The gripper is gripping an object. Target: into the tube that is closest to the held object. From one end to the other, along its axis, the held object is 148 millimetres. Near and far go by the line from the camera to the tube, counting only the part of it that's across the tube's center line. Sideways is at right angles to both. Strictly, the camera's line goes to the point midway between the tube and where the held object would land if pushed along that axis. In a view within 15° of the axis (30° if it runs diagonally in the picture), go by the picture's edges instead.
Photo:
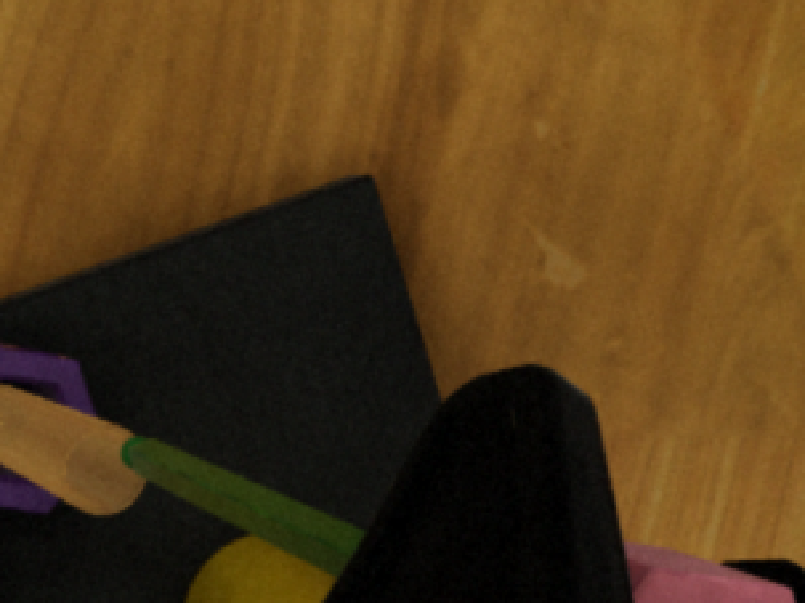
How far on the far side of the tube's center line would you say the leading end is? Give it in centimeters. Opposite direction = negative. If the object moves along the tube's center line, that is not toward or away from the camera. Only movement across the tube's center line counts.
+0.16

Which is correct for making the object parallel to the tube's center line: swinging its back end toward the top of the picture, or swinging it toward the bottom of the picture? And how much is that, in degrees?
up, 1°

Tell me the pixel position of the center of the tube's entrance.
(104,469)

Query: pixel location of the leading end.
(133,450)

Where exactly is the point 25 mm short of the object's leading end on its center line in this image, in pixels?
(186,476)

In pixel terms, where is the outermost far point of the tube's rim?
(138,484)

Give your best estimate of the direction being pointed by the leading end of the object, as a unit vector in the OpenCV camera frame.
[-0.37, -0.04, 0.93]

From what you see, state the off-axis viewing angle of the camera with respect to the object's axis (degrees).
17°

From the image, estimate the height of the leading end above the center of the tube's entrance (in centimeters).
0.36 cm

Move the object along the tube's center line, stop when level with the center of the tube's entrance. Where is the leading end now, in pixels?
(125,447)

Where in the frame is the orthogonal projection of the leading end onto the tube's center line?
(111,472)
